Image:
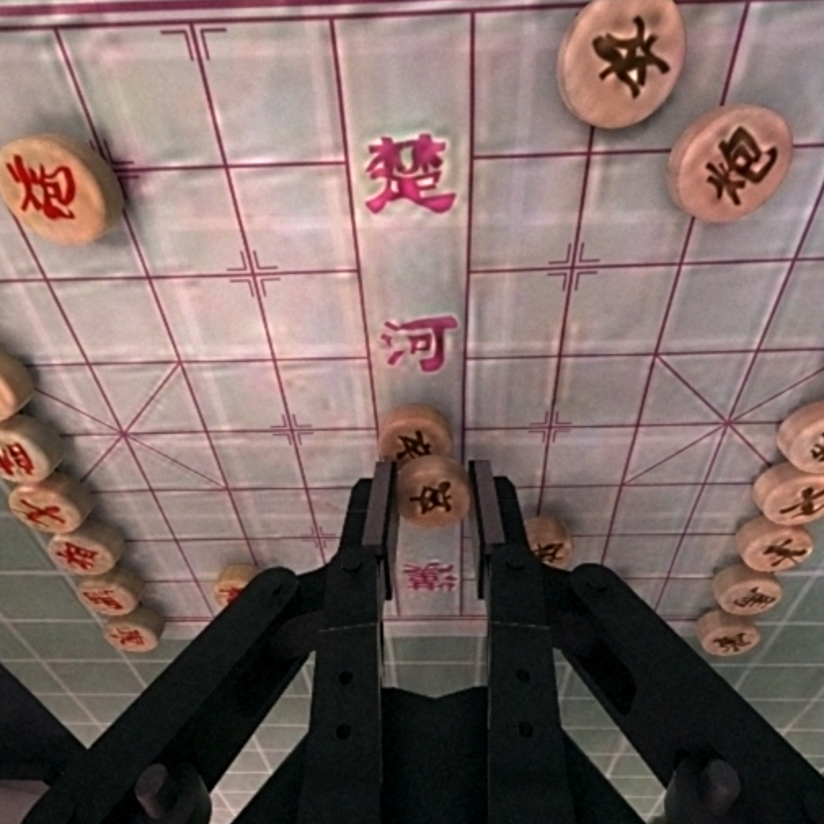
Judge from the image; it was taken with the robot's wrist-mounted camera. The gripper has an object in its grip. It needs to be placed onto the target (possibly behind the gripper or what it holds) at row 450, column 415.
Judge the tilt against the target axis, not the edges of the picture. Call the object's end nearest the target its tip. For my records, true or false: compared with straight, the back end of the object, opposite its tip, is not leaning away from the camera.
True

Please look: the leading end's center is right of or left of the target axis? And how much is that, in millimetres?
right, 6.4 mm

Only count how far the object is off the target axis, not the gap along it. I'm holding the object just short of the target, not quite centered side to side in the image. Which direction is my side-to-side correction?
Leftward.

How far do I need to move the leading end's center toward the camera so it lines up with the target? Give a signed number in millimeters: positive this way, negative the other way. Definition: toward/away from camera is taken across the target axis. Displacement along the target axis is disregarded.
11.5
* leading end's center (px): [433, 482]
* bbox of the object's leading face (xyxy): [396, 452, 470, 509]
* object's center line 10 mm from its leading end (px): [433, 503]
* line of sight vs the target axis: 42°
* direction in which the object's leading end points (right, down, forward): [0.01, -0.47, 0.88]
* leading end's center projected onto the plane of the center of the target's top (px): [433, 475]
